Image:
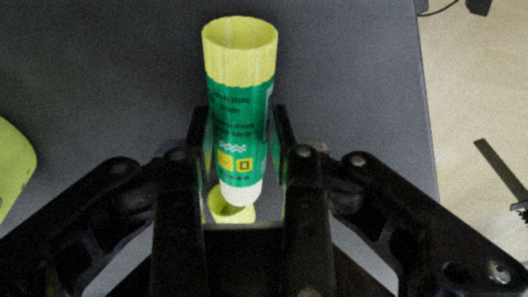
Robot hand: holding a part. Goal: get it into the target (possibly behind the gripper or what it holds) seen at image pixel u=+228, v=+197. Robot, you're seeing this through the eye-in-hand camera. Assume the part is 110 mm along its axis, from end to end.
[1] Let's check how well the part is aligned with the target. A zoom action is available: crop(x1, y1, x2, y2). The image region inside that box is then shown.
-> crop(150, 70, 340, 260)
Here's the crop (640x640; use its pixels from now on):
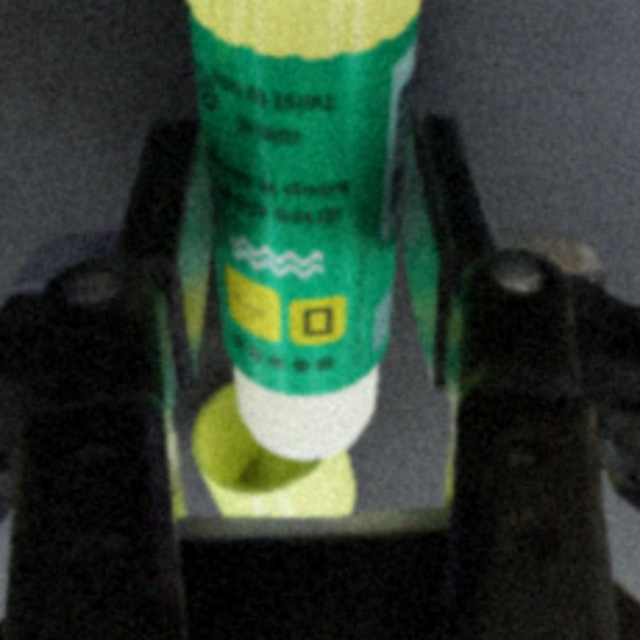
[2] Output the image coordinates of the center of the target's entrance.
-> (264, 428)
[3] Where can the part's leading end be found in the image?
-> (306, 408)
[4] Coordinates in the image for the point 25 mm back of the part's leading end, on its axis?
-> (306, 328)
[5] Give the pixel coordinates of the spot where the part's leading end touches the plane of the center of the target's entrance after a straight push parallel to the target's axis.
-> (314, 431)
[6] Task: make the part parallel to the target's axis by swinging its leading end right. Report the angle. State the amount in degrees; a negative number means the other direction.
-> +10
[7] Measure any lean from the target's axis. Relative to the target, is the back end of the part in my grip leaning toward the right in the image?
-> Yes
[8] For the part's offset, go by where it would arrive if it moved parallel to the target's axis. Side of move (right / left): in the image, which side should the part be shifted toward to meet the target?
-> Left
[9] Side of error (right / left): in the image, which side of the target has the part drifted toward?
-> Right
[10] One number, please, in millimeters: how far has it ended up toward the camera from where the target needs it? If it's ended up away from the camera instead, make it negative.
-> +5 mm
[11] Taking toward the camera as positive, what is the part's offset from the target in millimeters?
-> 5 mm
